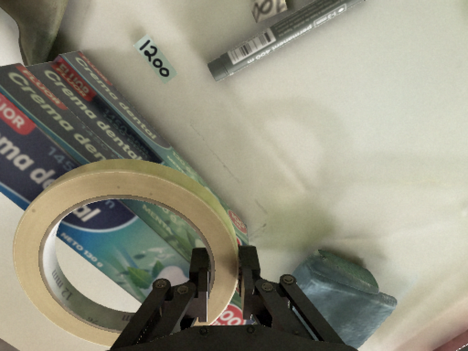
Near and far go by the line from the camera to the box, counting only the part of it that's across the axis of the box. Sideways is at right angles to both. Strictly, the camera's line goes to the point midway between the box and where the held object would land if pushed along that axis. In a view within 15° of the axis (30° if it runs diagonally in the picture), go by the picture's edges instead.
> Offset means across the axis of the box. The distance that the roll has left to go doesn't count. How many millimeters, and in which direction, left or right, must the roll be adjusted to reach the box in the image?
13 mm, left
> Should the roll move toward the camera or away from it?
toward
